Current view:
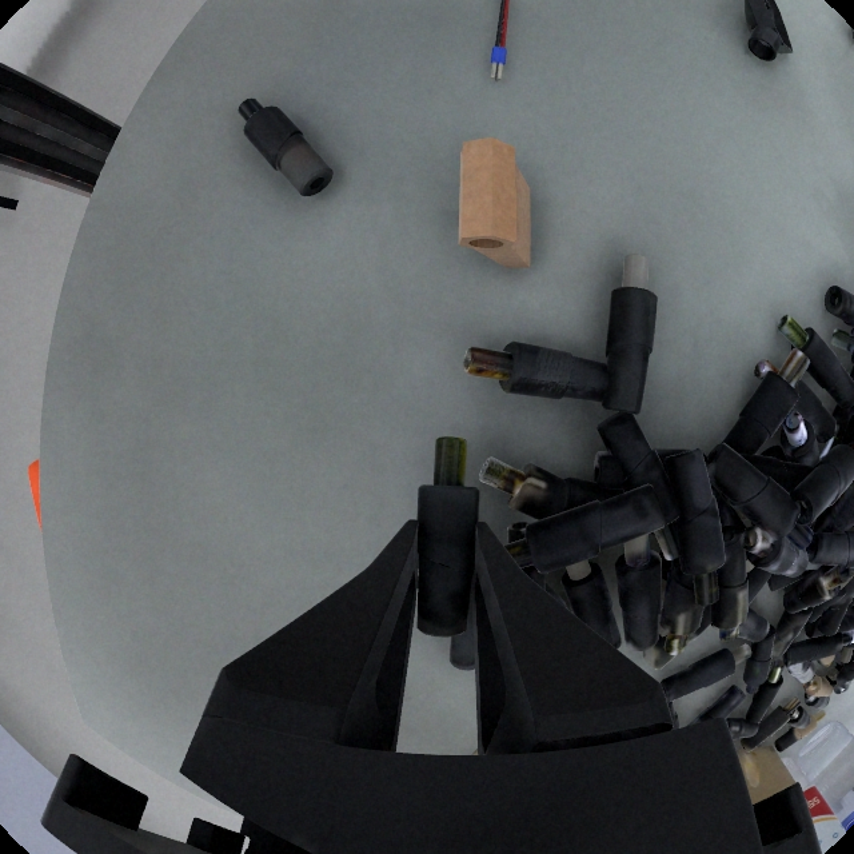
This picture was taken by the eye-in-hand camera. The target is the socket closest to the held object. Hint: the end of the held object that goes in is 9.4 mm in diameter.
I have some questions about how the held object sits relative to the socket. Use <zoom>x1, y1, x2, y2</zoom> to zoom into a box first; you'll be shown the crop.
<zoom>230, 130, 620, 520</zoom>
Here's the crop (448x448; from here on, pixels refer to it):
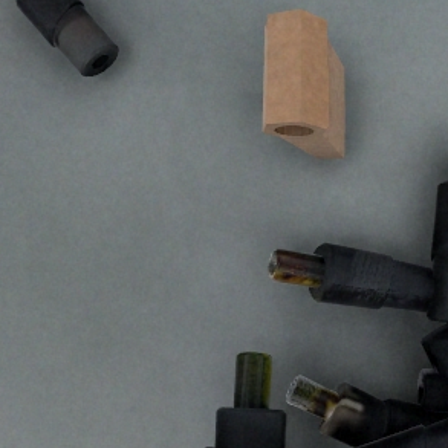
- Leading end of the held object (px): (254,354)
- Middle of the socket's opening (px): (294,130)
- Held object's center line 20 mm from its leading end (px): (250,433)
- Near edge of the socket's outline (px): (295,125)
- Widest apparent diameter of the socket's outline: 40 px
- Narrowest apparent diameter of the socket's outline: 10 px
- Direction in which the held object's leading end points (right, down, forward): [0.05, -0.99, 0.16]
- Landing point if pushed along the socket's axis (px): (262,130)

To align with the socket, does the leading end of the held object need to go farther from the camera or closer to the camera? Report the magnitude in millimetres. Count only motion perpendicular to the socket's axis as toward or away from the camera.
Closer, 0.6 mm

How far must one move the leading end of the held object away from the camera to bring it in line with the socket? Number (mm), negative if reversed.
-0.6

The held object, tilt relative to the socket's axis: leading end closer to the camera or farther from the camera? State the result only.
Farther

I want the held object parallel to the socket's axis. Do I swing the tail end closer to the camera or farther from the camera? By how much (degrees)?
Farther, 20°

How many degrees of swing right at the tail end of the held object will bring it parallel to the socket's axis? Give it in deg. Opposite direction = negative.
-1
